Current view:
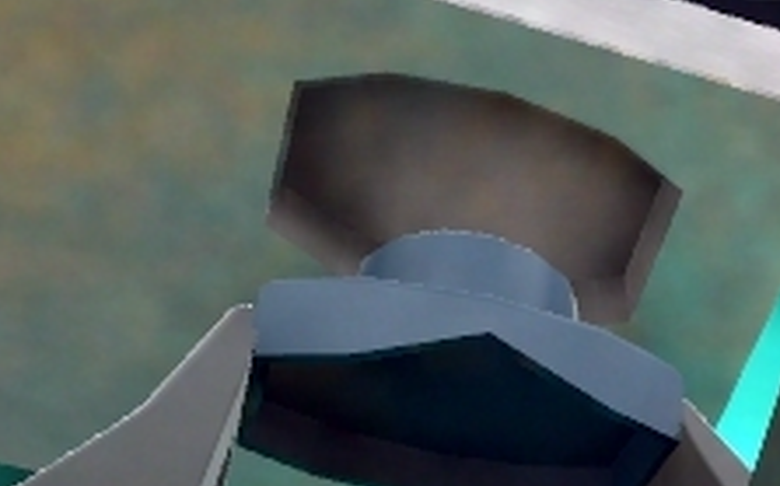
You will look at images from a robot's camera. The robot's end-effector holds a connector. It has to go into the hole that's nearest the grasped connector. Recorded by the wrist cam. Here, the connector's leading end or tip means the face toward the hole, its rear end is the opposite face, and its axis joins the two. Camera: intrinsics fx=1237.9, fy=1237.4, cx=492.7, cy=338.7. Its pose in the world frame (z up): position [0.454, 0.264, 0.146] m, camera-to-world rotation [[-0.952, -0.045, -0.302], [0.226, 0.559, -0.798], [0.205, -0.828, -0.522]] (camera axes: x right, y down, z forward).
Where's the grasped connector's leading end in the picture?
(467, 286)
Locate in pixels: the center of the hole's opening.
(470, 208)
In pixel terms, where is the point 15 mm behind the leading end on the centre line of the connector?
(457, 383)
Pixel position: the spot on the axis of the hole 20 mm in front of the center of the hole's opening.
(464, 277)
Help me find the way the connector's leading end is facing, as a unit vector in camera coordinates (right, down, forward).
[0.06, -0.81, 0.59]
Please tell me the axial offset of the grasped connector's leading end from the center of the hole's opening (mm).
17.9
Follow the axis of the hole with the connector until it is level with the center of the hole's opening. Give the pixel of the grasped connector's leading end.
(473, 224)
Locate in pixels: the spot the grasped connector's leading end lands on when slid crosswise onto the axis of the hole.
(464, 269)
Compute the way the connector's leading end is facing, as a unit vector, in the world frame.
[-0.20, -0.90, 0.38]
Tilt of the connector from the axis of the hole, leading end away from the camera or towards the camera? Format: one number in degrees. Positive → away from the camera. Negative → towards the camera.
-22
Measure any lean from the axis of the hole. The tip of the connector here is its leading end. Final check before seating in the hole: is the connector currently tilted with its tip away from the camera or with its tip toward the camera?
It is tilted with its tip 22° toward the camera.
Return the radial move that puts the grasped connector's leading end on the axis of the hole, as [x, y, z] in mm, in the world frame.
[0.8, -0.2, 2.4]
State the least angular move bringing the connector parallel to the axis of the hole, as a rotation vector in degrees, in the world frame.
[21, -6, -2]
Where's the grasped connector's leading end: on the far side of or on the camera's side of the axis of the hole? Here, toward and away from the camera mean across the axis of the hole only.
far side
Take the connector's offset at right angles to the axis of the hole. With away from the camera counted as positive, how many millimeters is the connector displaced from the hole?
2.5 mm
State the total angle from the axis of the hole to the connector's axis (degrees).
22
